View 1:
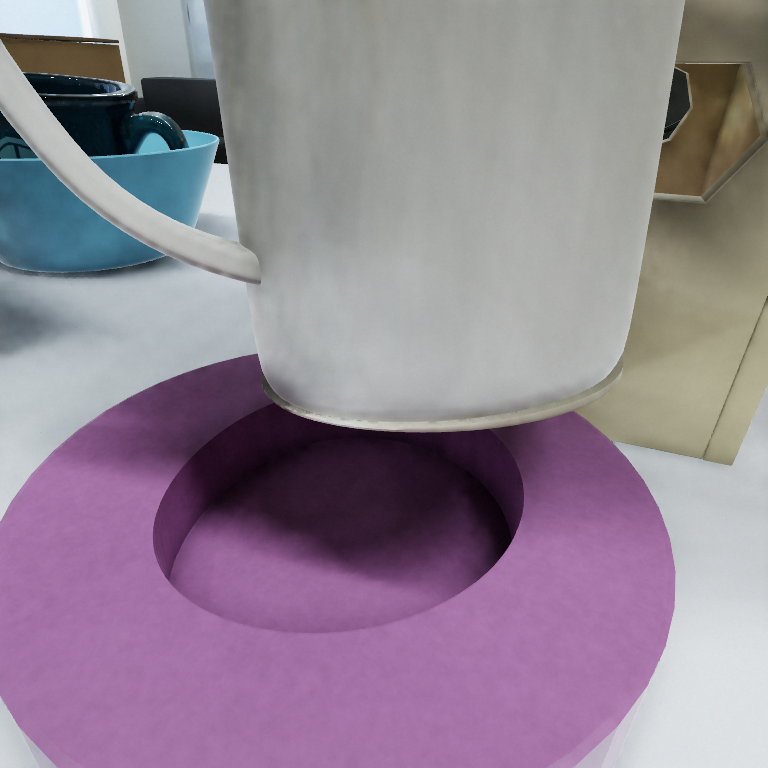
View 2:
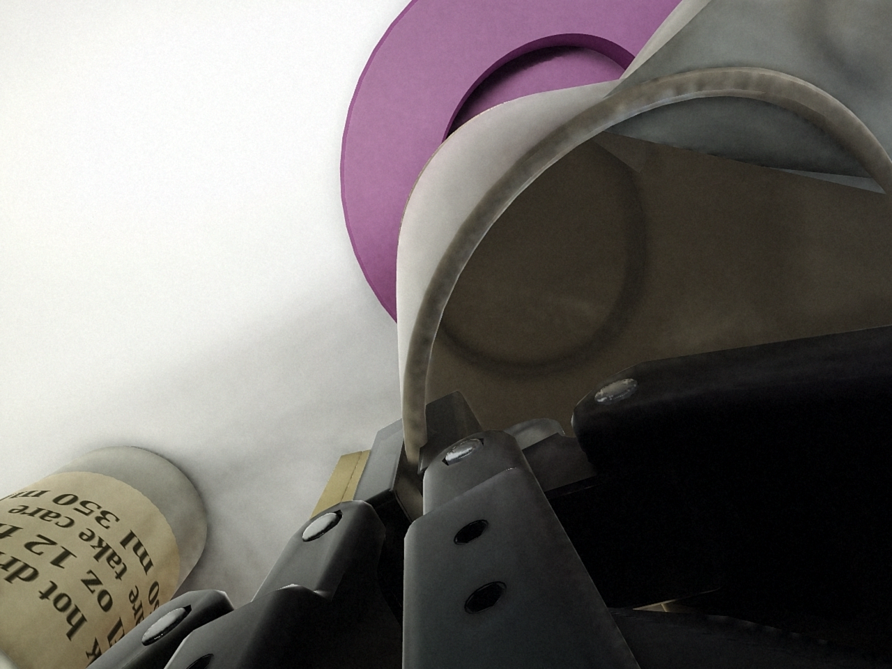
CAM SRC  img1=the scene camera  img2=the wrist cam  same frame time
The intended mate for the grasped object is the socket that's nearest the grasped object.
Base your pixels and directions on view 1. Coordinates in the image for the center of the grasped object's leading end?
[435, 359]
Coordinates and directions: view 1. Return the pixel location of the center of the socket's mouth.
[341, 475]
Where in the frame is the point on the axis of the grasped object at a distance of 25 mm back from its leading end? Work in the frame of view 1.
[436, 247]
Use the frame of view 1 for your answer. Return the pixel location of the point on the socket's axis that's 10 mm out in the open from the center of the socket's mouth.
[341, 441]
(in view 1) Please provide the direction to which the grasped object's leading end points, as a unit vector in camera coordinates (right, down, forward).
[0.02, 0.94, 0.33]
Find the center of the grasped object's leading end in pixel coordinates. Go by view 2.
[532, 249]
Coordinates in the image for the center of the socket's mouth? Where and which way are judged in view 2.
[564, 180]
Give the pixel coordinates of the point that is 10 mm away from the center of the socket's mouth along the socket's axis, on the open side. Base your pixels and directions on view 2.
[568, 179]
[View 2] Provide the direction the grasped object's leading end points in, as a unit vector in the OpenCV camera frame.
[-0.11, -0.32, 0.94]
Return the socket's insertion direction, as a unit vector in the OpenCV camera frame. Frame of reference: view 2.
[0.03, -0.21, 0.98]
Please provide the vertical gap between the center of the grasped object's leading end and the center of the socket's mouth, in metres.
0.0263 m
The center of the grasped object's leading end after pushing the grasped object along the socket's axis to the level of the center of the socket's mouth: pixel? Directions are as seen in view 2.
[524, 241]
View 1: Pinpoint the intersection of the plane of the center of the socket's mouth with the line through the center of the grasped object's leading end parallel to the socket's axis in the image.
[428, 453]
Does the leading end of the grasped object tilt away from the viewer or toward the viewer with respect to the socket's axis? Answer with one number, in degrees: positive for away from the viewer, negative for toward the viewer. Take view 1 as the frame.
-10
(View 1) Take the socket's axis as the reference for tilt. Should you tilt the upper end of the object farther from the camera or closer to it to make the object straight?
closer
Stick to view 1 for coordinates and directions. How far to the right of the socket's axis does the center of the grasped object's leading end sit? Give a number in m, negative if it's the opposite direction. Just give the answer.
+0.0208
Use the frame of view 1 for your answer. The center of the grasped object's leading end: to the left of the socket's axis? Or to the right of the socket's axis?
Right
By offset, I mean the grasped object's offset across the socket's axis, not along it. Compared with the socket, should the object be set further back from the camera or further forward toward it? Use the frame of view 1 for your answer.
Further forward
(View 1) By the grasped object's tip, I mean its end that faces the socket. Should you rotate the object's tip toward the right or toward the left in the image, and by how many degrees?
Toward the left, 3°
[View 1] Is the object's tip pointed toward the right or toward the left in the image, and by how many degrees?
Toward the right, 3°
